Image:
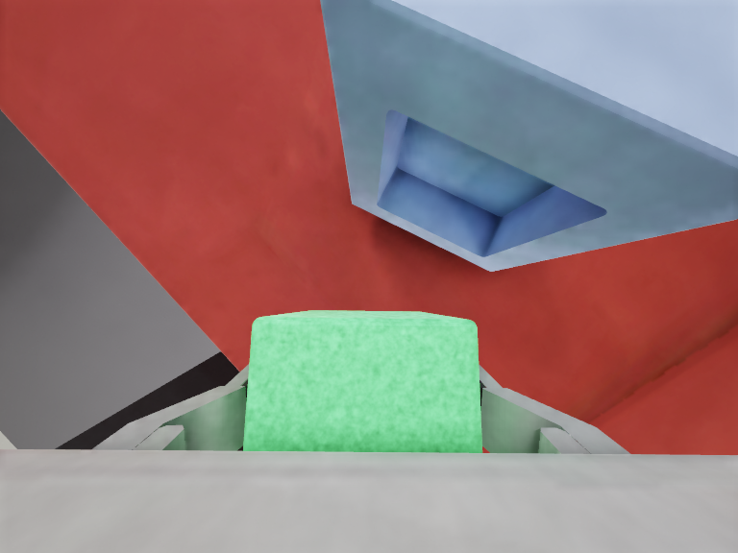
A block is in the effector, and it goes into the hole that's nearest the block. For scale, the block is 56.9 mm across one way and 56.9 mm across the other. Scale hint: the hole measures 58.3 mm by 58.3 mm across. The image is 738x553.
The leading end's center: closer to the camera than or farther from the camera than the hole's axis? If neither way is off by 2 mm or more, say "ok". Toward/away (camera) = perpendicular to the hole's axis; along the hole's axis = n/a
farther
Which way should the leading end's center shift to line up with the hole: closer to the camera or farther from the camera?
closer
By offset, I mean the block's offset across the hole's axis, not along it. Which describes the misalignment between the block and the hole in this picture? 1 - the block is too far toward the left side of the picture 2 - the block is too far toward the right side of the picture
1
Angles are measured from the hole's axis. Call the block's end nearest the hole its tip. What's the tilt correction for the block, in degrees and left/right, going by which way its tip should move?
26° right
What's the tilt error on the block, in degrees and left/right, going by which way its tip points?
26° left
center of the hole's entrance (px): x=451, y=208
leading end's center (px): x=365, y=313
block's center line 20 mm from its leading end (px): x=365, y=369
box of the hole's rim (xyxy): [376, 106, 612, 257]
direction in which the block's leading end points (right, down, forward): [0.01, -0.99, 0.12]
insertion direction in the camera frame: [0.45, -0.89, 0.09]
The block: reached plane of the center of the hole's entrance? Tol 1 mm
no
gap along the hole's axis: 48 mm
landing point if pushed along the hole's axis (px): x=421, y=201
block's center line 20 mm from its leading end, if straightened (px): x=341, y=363
